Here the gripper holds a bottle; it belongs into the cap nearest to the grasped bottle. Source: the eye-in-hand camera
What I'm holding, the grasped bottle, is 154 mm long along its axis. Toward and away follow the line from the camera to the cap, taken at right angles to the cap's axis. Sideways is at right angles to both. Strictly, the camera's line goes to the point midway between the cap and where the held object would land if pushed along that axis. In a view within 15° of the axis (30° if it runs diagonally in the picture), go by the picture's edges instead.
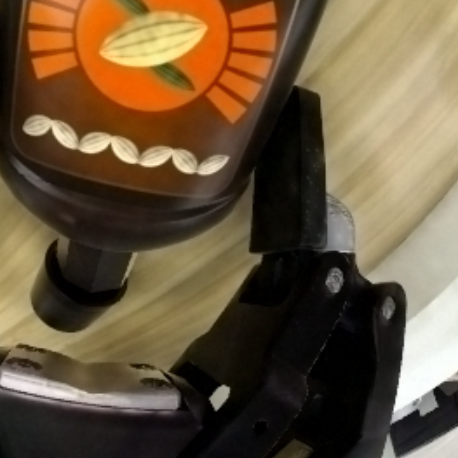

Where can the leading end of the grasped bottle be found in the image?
(94,262)

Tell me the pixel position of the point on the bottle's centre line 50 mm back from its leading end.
(125,136)

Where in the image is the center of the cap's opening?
(88,268)

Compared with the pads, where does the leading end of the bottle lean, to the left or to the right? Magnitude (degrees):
Right, 1°

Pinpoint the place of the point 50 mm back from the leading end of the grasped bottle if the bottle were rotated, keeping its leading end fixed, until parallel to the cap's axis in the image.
(171,151)

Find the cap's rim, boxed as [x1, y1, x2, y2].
[50, 237, 123, 302]

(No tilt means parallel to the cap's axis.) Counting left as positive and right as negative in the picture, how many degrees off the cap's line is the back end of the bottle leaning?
14°

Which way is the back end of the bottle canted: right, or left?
It's canted left.

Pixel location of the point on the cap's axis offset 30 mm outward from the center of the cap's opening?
(127,213)

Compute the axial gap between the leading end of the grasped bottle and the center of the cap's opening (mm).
4.3 mm
